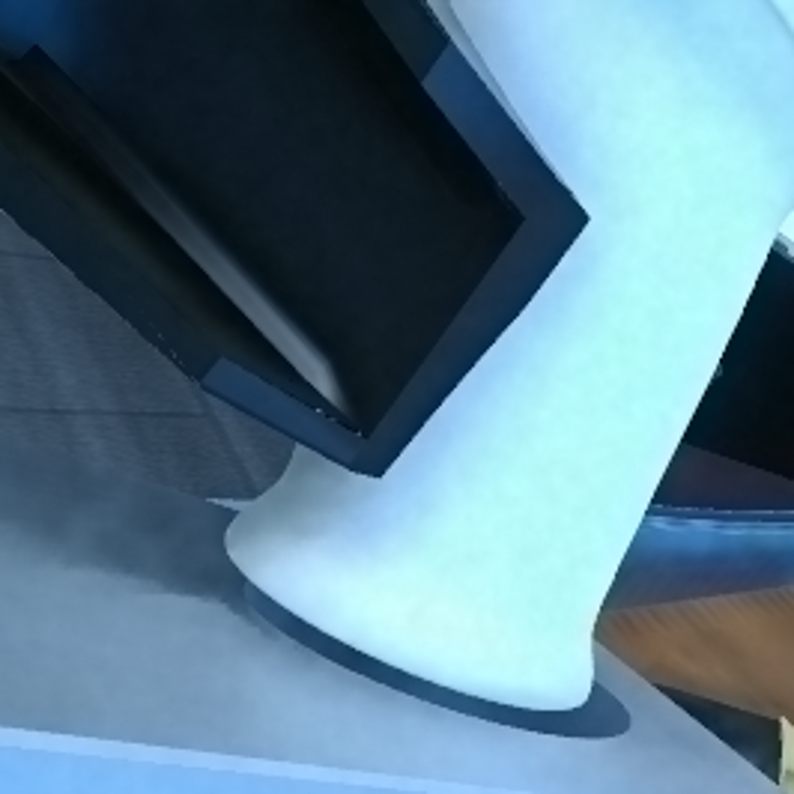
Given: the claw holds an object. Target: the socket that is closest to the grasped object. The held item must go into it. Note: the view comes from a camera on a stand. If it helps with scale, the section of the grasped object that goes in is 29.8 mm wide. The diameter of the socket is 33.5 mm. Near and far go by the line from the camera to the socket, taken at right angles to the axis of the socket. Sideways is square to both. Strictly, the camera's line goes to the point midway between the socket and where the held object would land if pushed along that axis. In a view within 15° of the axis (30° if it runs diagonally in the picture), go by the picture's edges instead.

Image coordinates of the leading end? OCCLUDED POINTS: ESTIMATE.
(429, 620)
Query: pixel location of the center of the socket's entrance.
(461, 654)
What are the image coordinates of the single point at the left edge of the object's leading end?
(231, 531)
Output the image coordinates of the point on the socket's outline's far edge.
(469, 617)
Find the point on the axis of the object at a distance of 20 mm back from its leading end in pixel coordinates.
(515, 401)
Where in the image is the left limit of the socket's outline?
(250, 577)
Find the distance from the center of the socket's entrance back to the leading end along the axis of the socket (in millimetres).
2
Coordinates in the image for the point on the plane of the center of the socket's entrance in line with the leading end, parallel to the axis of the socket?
(422, 645)
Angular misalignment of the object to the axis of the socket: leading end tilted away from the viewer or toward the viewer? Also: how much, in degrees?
3.2° away
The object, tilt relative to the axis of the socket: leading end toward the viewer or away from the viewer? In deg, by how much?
3.2° away
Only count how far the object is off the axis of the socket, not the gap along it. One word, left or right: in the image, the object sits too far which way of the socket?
left
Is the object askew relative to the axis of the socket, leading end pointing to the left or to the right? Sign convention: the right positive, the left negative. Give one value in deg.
-4.4
